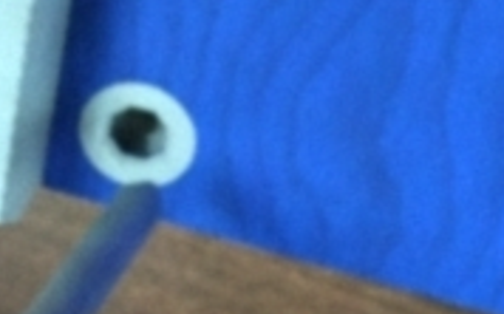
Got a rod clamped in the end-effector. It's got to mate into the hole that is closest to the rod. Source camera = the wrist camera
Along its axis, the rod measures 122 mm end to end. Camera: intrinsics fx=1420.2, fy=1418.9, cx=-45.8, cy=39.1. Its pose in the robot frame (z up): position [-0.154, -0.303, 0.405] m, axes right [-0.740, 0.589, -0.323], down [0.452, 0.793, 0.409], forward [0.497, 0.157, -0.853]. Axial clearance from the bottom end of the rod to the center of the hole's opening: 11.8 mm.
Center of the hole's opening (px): (136, 135)
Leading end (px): (150, 190)
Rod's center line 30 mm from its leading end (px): (79, 288)
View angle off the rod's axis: 31°
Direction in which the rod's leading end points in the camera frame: [0.42, -0.33, 0.85]
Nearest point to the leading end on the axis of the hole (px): (119, 173)
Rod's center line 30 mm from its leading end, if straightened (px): (101, 306)

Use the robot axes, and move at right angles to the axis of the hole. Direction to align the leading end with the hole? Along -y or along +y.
-y

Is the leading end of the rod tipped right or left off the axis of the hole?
Right

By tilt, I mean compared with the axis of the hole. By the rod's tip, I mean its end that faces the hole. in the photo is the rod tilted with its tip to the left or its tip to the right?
right

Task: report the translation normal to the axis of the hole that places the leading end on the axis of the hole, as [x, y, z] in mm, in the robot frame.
[2.4, -4.4, 0.0]

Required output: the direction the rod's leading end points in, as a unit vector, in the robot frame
[-0.04, 0.11, -0.99]

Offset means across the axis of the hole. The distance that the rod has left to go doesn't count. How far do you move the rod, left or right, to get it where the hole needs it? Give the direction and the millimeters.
5.0 mm left

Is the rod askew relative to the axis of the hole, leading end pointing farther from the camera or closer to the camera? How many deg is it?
Farther, 2°

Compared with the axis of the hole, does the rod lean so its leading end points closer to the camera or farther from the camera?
Farther
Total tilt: 7°
